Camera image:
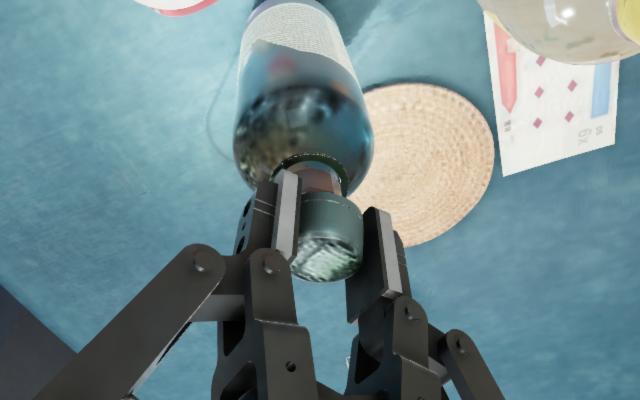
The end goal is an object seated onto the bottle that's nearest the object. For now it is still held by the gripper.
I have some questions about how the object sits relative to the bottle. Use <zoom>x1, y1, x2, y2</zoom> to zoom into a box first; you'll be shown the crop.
<zoom>250, 140, 390, 280</zoom>
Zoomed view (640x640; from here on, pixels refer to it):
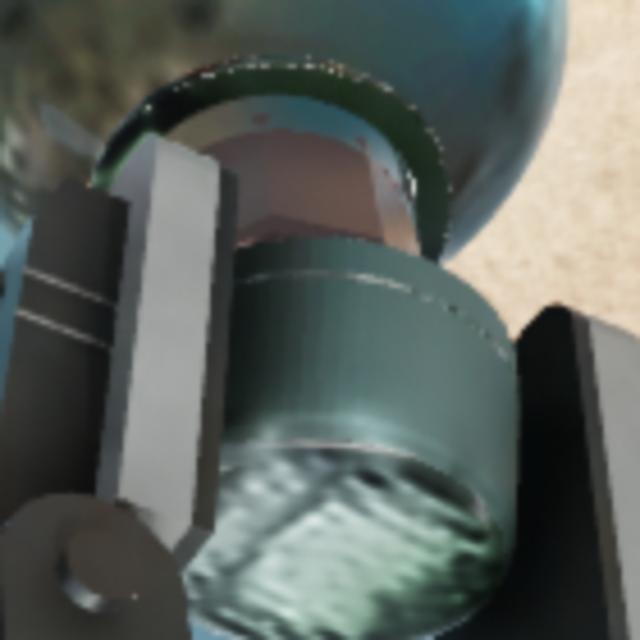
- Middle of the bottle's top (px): (285, 337)
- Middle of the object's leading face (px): (328, 359)
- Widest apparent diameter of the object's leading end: 375 px
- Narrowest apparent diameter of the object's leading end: 237 px
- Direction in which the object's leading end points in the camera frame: [0.06, -0.75, 0.66]
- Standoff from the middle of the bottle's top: 7.6 mm
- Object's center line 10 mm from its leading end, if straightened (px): (340, 442)
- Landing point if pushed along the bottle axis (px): (320, 301)
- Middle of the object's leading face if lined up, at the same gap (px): (292, 396)
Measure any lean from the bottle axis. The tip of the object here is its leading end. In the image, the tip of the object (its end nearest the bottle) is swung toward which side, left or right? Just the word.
right
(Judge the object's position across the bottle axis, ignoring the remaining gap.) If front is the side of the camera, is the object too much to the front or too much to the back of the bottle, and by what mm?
Too much to the front, 3.1 mm.
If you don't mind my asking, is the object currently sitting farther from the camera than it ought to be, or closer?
closer
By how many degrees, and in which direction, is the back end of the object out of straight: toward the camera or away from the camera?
12°, away from the camera
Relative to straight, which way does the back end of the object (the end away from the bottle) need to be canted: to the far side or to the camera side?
Camera side
